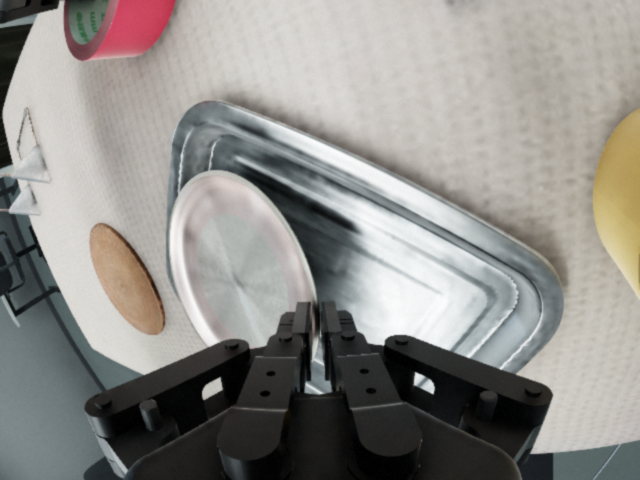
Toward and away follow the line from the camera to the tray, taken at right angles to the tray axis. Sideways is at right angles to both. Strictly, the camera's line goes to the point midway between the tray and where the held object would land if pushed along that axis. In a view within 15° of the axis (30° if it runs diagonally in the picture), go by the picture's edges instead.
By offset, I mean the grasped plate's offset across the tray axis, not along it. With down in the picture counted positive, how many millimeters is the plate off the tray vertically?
-42.2 mm

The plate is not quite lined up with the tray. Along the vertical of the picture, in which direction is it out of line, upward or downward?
Upward

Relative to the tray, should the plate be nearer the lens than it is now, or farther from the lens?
Nearer

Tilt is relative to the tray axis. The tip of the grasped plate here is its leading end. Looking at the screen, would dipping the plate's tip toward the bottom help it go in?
No

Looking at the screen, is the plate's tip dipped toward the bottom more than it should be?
Yes
